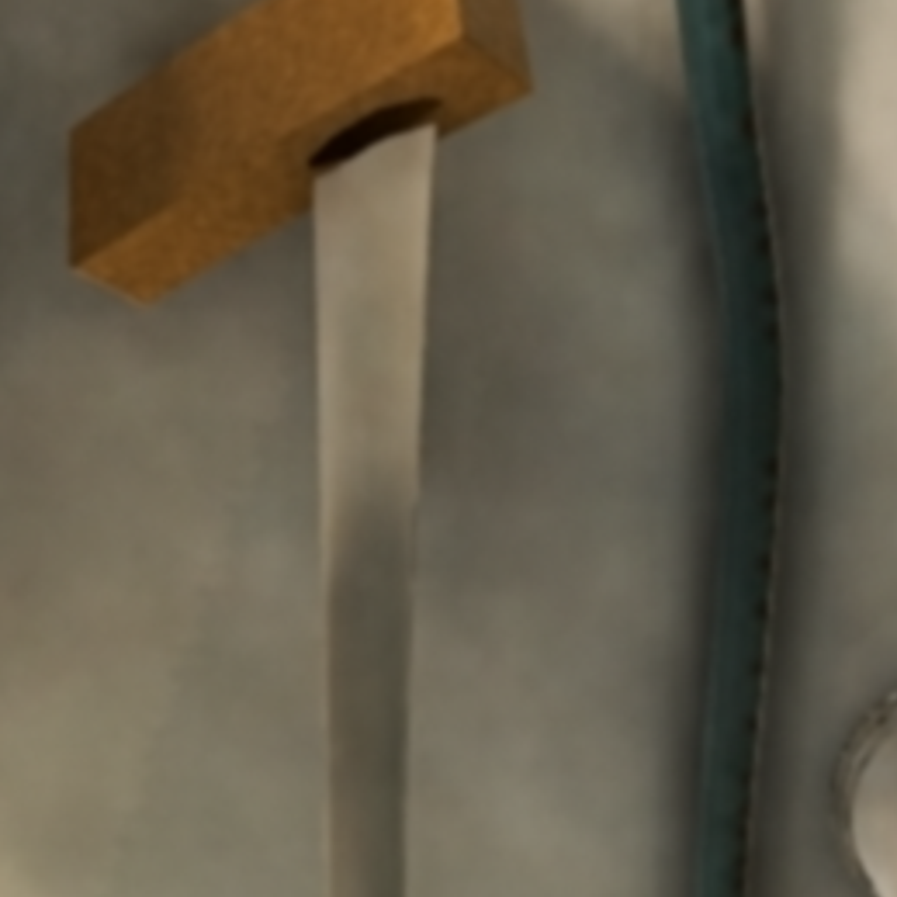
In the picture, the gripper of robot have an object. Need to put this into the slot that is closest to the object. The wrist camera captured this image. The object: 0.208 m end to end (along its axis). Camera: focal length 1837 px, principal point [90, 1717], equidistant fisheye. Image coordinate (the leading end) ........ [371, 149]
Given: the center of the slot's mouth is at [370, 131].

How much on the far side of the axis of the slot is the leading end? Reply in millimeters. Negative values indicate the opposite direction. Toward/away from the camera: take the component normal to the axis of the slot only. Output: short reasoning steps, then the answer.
Leading end at [371, 149], slot at [370, 131]
Gap along the axis ≈ 1.4 mm
Pushed straight in, it lands at [370, 141]
Its miss has a component of 9.9 px away from the camera
Scale that way ≈ 6.01 px/mm
Offset = 9.9 / 6.01 = 1.6 mm
Answer: 1.6

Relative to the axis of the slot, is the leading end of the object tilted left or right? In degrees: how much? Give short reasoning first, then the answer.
Leading end at [371, 149]
50 mm back along its center line: [395, 514]
If it were straight, that would be at [401, 513]
The difference has a component of 5.9 px left
At about 10.73 px/mm, that's 5.9 / 10.73 = 0.5 mm
Its tail end leans asin(0.5 / 50) = 1° that way, so its leading end points right
Answer: 1 deg right

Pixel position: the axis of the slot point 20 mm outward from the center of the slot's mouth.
[382, 262]

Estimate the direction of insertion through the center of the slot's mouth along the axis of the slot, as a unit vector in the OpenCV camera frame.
[0.00, -1.00, -0.08]

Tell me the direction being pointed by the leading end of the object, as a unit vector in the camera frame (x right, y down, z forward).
[0.01, -1.00, -0.09]
